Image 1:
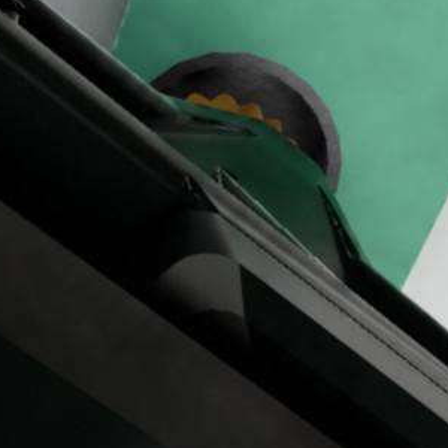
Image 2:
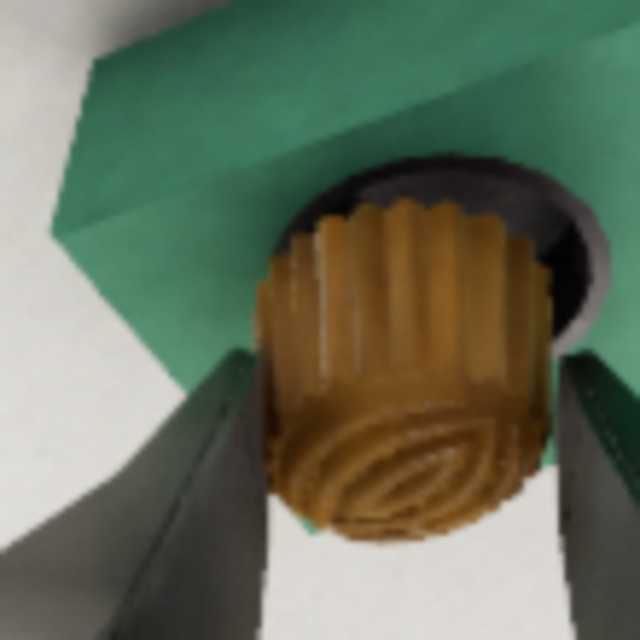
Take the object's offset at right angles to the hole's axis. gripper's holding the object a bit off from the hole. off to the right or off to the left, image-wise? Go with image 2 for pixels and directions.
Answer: to the left
